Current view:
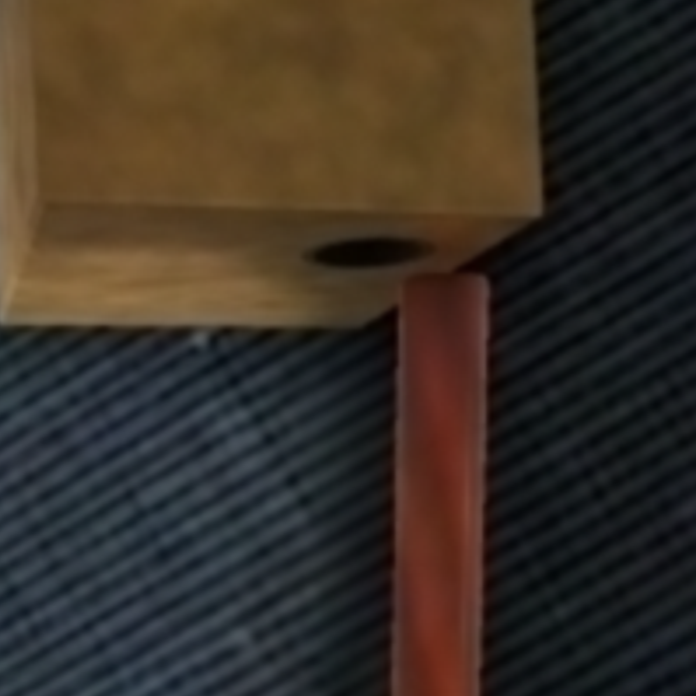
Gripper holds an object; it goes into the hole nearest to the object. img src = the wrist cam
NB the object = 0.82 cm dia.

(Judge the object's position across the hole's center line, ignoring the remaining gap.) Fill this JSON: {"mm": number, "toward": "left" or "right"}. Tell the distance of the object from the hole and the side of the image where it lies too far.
{"mm": 6.9, "toward": "right"}
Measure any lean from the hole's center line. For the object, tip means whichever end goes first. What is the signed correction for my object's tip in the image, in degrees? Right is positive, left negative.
-4°
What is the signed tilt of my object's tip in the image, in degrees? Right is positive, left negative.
4°
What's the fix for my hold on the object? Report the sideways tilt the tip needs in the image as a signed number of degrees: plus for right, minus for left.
-4°
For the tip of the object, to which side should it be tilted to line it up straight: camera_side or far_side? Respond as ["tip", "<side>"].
["tip", "far_side"]
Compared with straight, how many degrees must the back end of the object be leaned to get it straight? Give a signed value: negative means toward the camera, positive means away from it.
-5°
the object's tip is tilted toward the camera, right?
yes
